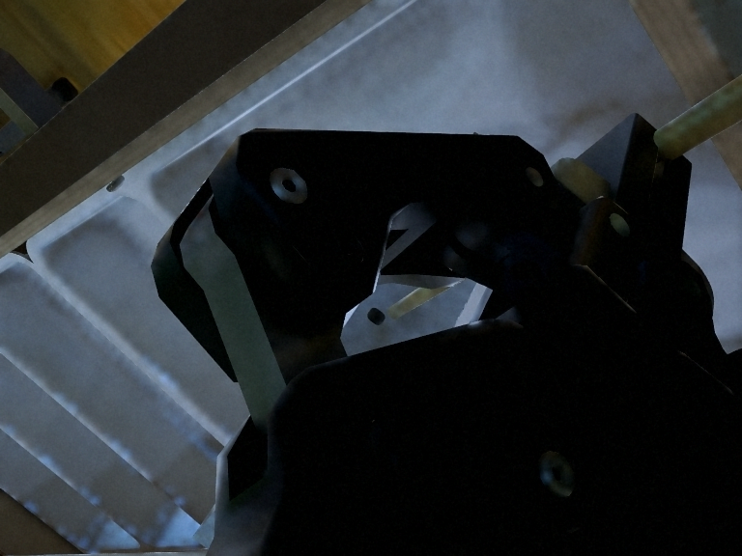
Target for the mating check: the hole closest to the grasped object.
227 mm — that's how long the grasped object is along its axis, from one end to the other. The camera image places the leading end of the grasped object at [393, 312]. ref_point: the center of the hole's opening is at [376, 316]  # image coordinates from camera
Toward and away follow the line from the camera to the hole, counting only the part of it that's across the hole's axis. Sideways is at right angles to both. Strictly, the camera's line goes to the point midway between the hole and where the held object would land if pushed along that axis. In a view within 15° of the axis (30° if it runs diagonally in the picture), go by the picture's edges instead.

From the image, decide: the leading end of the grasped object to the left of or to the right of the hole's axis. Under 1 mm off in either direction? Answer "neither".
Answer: right
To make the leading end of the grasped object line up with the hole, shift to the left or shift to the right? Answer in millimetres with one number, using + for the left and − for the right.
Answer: 3.4
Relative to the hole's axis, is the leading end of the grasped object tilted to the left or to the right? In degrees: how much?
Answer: 10° left
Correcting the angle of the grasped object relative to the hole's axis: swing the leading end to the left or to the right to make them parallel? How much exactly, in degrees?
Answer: 10° right
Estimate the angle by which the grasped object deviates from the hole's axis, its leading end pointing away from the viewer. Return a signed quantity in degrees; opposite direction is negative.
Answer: 6
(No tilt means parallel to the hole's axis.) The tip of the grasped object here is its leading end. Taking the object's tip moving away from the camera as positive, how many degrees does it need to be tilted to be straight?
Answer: -6°
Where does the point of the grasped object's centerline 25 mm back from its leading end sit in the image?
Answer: [434, 287]
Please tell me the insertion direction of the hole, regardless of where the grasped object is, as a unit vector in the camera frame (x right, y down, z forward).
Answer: [-0.39, 0.50, 0.77]
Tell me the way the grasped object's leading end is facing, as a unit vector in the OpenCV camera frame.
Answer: [-0.46, 0.33, 0.83]
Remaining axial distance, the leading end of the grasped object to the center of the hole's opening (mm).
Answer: 4.5 mm
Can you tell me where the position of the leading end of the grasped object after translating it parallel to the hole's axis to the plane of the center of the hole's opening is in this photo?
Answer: [387, 319]
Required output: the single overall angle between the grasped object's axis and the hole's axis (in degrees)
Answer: 11
